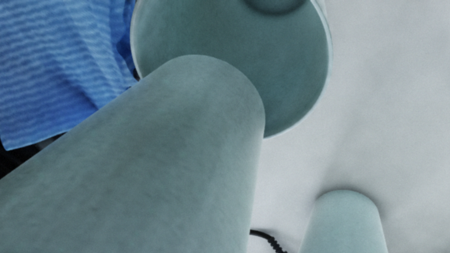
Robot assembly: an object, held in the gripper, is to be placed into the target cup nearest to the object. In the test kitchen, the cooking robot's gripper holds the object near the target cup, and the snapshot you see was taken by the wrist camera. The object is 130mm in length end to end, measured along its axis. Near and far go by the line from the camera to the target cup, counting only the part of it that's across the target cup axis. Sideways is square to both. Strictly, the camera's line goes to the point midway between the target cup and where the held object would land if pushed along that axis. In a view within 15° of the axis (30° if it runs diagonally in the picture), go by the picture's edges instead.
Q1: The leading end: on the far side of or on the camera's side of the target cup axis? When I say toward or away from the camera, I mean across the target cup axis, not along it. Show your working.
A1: Leading end at (205, 109), target cup at (226, 57)
Gap along the axis ≈ 4.6 mm
Pushed straight in, it lands at (208, 104)
Its miss has a component of 49.6 px away from the camera
Scale that way ≈ 1.91 px/mm
Offset = 49.6 / 1.91 = 26.0 mm
=> Far side

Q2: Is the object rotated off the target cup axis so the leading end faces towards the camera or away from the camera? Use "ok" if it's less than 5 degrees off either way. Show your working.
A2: If it were straight, the object would be seen about 36° from end-on
It's seen about 37° from end-on
Its tail end leans 37 - 36 = 1° away from the camera, so its leading end points towards the camera
=> ok

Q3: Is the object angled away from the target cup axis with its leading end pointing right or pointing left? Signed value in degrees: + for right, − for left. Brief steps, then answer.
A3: Leading end at (205, 109)
50 mm back along its center line: (163, 179)
If it were straight, that would be at (167, 180)
The difference has a component of 4.2 px left
At about 2.74 px/mm, that's 4.2 / 2.74 = 1.5 mm
Its tail end leans asin(1.5 / 50) = 2° that way, so its leading end points right
=> 2

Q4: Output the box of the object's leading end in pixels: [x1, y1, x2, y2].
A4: [149, 53, 265, 158]

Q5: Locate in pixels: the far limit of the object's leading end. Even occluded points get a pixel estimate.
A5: (183, 149)

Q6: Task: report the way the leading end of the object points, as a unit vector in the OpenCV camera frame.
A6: [0.28, -0.54, 0.79]
